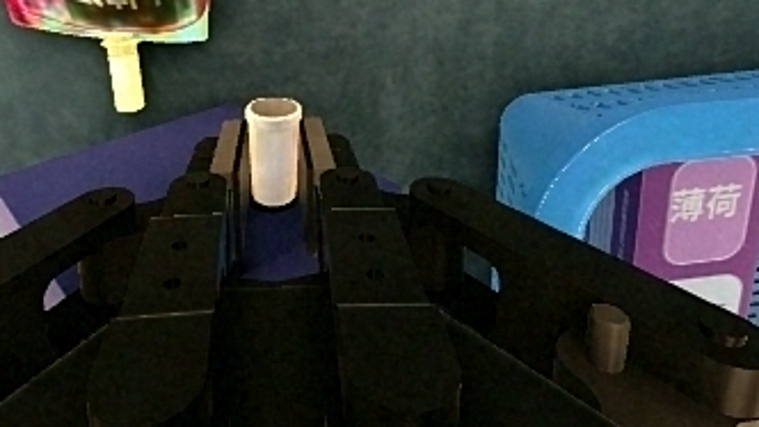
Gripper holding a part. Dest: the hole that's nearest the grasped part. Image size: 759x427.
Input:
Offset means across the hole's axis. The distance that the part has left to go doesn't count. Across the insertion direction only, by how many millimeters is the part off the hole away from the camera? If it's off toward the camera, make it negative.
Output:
-5.4 mm
